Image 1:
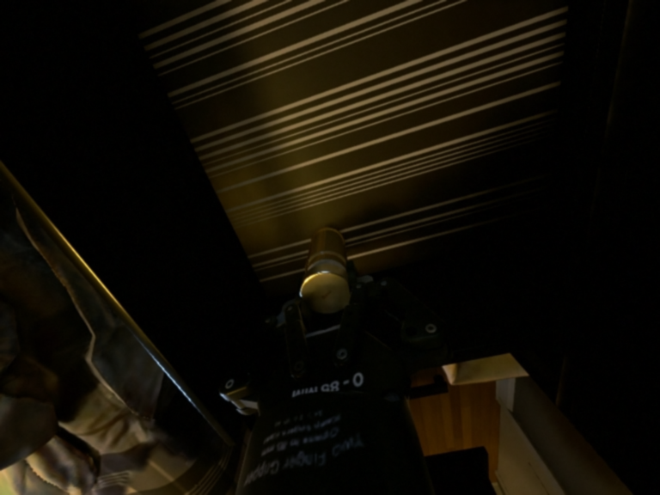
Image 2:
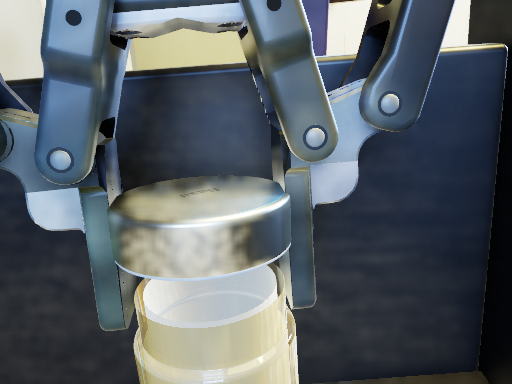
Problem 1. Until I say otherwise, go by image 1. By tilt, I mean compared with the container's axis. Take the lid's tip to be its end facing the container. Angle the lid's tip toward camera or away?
away
